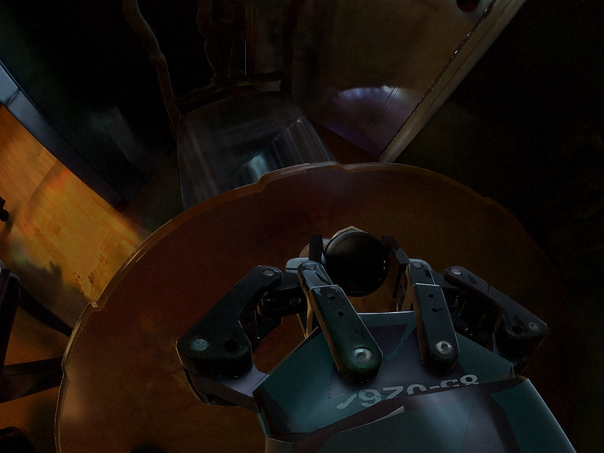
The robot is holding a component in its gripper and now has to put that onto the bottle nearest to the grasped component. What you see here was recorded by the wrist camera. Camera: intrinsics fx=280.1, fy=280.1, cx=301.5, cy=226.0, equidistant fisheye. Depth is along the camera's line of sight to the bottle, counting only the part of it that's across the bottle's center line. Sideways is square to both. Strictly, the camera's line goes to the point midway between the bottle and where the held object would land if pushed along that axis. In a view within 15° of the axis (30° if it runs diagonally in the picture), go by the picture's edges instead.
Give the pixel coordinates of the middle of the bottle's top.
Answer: (353, 246)

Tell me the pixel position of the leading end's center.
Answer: (351, 261)

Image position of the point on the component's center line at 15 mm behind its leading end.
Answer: (357, 263)

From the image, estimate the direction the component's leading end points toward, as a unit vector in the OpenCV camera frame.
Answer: [-0.02, 0.04, 1.00]

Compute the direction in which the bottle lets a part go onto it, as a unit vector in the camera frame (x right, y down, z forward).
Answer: [-0.15, 0.29, 0.95]

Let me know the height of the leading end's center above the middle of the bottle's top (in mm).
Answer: 28.4 mm

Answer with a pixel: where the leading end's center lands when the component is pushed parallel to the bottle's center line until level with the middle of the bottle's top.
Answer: (338, 268)

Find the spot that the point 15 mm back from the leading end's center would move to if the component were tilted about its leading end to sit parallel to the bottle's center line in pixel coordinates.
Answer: (360, 256)

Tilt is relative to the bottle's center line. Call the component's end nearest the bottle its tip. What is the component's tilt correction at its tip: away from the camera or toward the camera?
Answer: The tip needs 14° toward the camera.

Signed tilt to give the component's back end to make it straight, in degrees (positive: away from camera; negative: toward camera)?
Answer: +14°

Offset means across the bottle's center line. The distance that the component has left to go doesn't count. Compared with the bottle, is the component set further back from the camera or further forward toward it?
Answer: Further forward

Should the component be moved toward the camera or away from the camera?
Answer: away from the camera

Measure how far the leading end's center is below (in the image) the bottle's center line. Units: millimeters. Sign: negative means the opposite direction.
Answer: 7.8

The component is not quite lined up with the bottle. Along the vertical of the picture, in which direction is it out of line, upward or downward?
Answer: Downward

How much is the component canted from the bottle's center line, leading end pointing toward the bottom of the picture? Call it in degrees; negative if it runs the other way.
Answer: -9

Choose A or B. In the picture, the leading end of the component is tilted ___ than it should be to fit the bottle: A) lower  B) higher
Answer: B
